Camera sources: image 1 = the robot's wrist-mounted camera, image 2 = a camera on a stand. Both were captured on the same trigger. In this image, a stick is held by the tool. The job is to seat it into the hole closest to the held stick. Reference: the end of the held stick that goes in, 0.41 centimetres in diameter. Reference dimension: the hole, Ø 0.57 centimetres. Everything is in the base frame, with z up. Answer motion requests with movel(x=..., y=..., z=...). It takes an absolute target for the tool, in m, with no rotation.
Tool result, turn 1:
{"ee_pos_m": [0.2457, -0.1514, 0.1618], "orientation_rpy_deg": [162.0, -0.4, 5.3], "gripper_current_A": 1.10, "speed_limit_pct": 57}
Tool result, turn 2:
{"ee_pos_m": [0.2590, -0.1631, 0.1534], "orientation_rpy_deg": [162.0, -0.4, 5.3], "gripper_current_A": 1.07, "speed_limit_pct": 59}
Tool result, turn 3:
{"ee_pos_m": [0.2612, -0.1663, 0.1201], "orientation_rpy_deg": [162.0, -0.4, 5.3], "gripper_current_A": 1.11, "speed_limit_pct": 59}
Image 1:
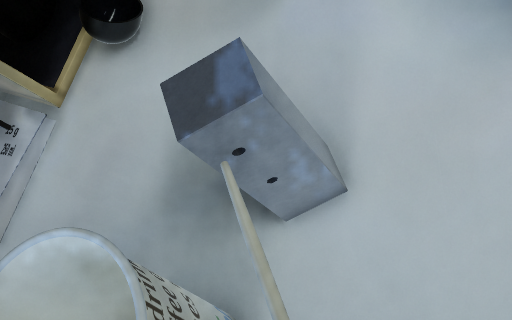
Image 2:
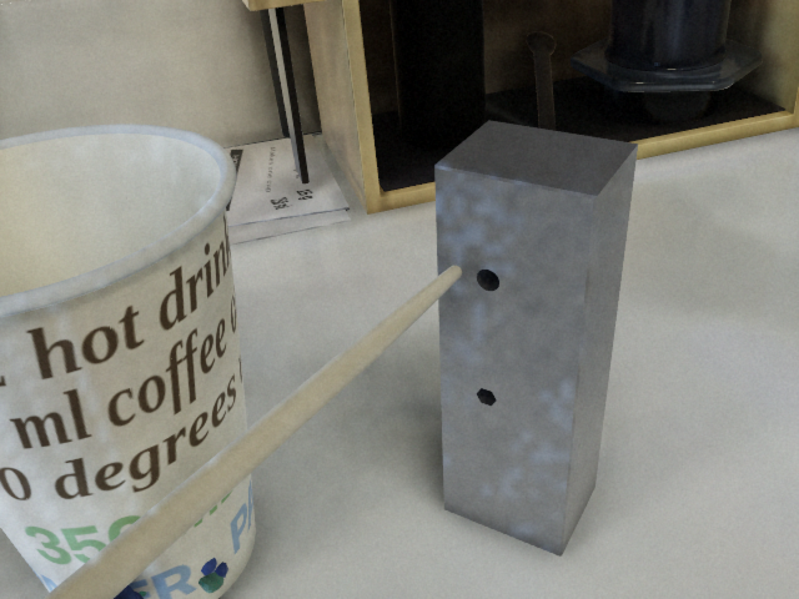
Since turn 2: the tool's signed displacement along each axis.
[0.0022, -0.0032, -0.0333]

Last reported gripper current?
1.11 A

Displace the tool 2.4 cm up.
movel(x=0.2612, y=-0.1663, z=0.1441)
